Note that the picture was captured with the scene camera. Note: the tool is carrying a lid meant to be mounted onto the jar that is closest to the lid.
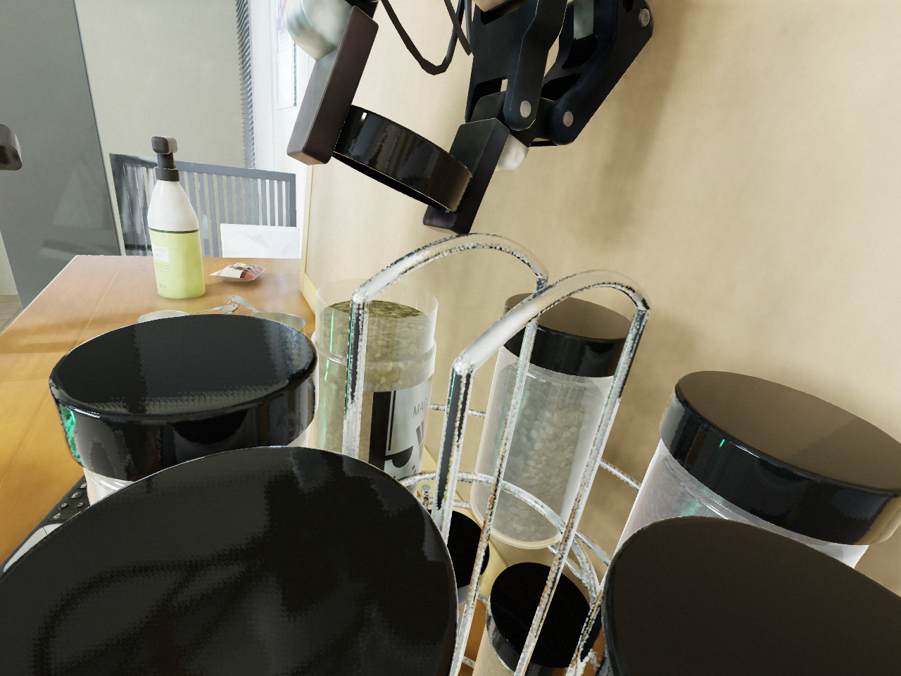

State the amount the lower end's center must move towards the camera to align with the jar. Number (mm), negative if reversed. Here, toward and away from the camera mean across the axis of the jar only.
6.5
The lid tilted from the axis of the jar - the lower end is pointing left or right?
left
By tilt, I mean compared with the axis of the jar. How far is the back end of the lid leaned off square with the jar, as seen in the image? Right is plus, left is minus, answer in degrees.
18°
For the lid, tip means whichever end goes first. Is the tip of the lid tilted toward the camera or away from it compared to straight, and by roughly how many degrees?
Toward the camera, 7°
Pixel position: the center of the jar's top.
[377, 317]
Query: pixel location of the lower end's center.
[389, 183]
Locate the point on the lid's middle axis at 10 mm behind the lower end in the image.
[402, 151]
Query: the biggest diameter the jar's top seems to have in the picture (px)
112 px
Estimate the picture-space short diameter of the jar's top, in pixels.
40 px
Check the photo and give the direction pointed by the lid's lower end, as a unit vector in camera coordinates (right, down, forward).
[-0.42, 0.89, 0.20]
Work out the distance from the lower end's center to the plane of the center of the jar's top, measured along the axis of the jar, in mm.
42.6 mm
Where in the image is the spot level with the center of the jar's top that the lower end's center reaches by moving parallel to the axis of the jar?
[380, 311]
